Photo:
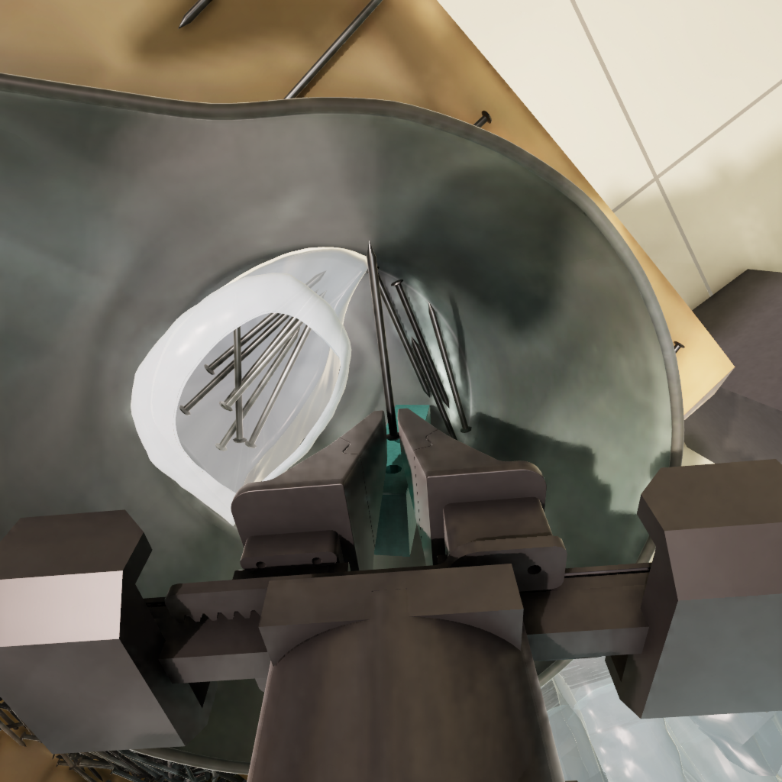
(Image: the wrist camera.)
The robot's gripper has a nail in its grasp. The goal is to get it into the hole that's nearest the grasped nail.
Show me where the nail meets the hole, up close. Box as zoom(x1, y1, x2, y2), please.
zoom(320, 360, 470, 510)
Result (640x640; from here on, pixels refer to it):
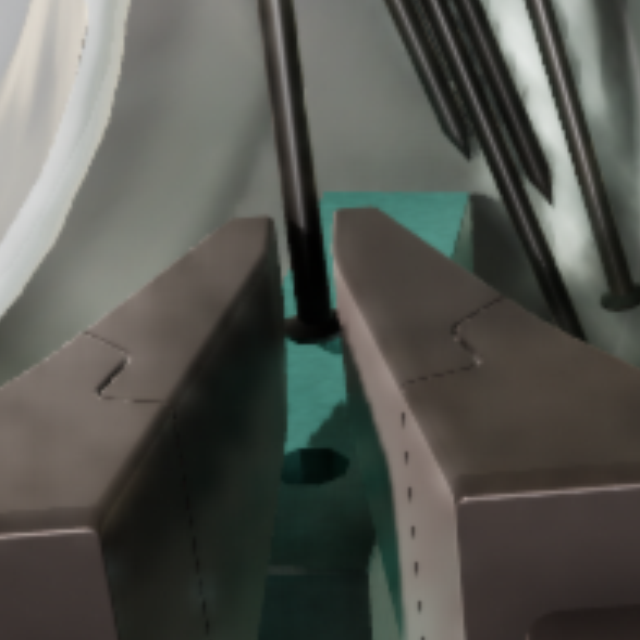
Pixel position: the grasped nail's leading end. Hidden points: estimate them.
(317, 332)
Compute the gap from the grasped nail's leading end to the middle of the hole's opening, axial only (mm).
12.9 mm
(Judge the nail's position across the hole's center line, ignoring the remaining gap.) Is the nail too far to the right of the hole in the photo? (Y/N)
Y
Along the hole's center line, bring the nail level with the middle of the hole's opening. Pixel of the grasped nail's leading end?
(325, 457)
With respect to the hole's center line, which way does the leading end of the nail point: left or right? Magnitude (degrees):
right, 3°
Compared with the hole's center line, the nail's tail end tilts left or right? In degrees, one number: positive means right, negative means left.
-3
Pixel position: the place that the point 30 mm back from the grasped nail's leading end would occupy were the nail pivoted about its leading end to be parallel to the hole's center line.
(297, 20)
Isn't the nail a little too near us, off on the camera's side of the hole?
No
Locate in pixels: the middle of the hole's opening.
(309, 466)
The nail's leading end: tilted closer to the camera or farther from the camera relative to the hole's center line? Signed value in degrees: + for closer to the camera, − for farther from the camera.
0
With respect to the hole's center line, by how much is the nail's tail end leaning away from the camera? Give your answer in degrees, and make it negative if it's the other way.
0
